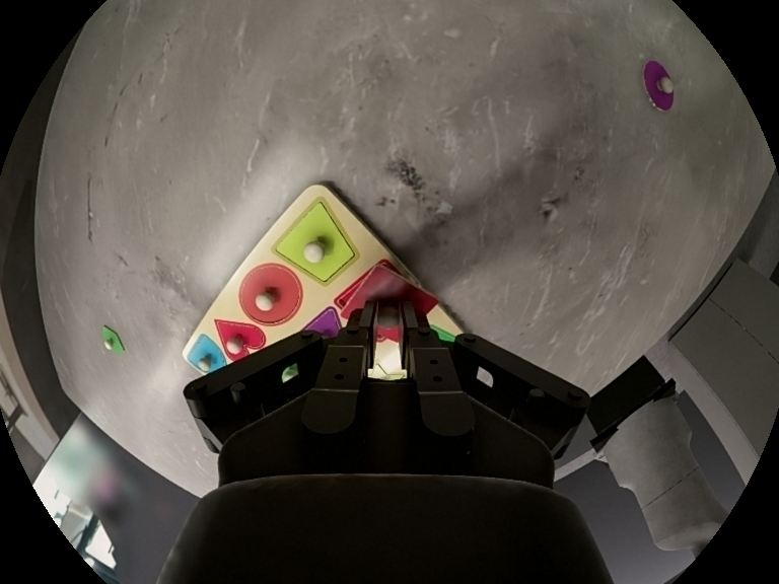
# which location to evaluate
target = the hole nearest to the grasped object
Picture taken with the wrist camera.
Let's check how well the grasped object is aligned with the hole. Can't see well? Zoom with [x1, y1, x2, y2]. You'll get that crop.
[320, 180, 530, 390]
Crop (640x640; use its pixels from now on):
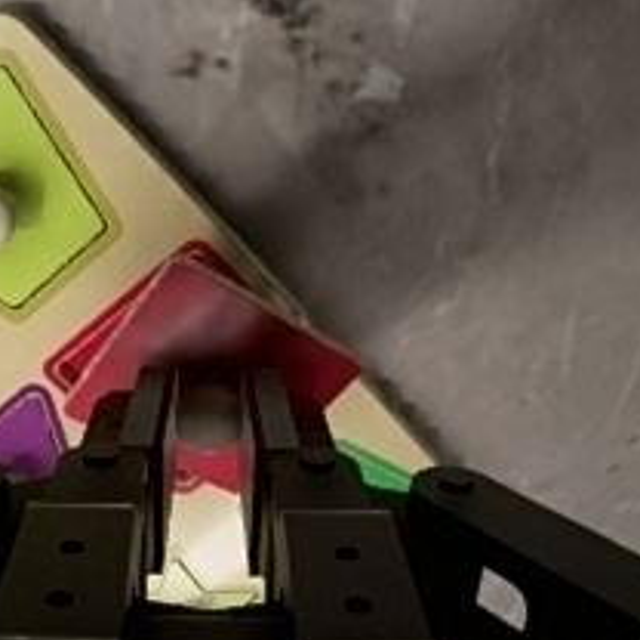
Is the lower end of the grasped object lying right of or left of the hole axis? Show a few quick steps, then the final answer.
Leading end at (209, 380), hole at (189, 378)
Gap along the axis ≈ 23.4 mm
Pushed straight in, it lands at (211, 323)
Its miss has a component of 19.5 px right
Scale that way ≈ 4.58 px/mm
Offset = 19.5 / 4.58 = 4.3 mm
=> right
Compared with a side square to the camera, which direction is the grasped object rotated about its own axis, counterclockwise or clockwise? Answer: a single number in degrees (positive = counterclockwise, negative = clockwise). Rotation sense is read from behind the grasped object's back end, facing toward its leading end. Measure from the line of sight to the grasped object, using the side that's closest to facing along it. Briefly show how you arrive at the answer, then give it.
Across its leading end, its midline runs from (113, 330) to (297, 425)
Square to the camera, that would run from (99, 378) to (320, 382)
So it's rolled about 33° clockwise
=> -33
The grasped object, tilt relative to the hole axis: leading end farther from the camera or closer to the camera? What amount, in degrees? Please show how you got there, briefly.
Leading end at (209, 380)
10 mm back along its center line: (209, 416)
If it were straight, that would be at (209, 409)
The difference has a component of 7.1 px farther from the camera
At about 4.62 px/mm, that's 7.1 / 4.62 = 1.5 mm
Its back end leans asin(1.5 / 10) = 9° that way, so its leading end points closer to the camera
=> 9 deg closer
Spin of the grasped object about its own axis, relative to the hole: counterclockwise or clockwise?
counterclockwise
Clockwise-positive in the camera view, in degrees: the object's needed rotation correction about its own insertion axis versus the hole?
15°
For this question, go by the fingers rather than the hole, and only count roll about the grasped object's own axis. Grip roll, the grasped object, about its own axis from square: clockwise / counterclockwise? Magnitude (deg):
32 deg clockwise
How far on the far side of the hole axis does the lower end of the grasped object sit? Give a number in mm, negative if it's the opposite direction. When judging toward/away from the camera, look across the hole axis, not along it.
-13.9
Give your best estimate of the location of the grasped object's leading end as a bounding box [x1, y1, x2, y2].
[61, 248, 365, 485]
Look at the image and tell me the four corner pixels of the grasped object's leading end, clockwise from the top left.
(175, 248), (365, 357), (237, 485), (61, 402)
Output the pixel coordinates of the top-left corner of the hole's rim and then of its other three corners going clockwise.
(52, 369), (196, 249), (326, 385), (183, 486)
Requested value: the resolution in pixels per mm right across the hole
4.5
